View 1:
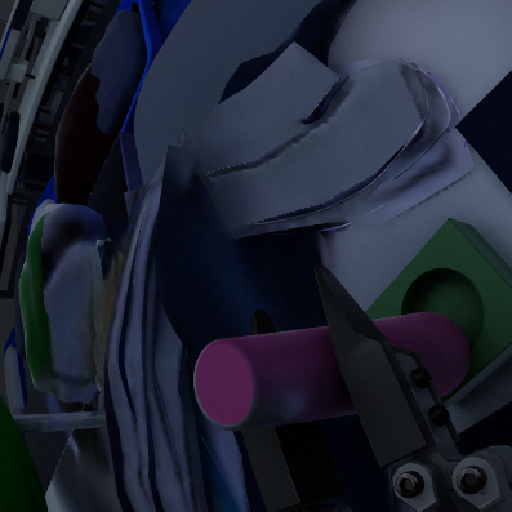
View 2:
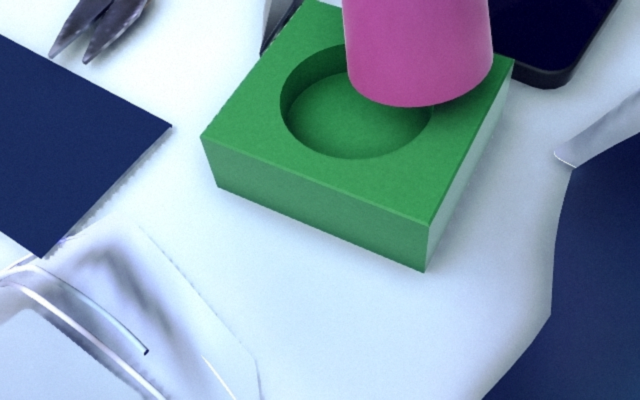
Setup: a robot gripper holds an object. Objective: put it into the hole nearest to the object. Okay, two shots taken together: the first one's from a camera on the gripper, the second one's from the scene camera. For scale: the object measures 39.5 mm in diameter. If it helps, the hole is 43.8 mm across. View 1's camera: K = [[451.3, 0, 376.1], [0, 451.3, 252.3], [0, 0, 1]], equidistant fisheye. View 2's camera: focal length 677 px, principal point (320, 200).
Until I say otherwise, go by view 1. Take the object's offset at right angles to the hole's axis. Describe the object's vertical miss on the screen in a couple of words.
Too far down

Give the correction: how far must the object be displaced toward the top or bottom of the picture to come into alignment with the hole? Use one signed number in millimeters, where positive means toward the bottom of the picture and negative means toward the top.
-18 mm

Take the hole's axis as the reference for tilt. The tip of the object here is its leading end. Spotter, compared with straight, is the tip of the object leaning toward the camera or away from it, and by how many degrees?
Away from the camera, 12.1°

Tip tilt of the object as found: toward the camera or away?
As found, the tip is tilted 12.1° away from the camera.

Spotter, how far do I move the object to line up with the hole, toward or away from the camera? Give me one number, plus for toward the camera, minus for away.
+4 mm

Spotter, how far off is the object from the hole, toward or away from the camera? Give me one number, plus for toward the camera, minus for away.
-4 mm
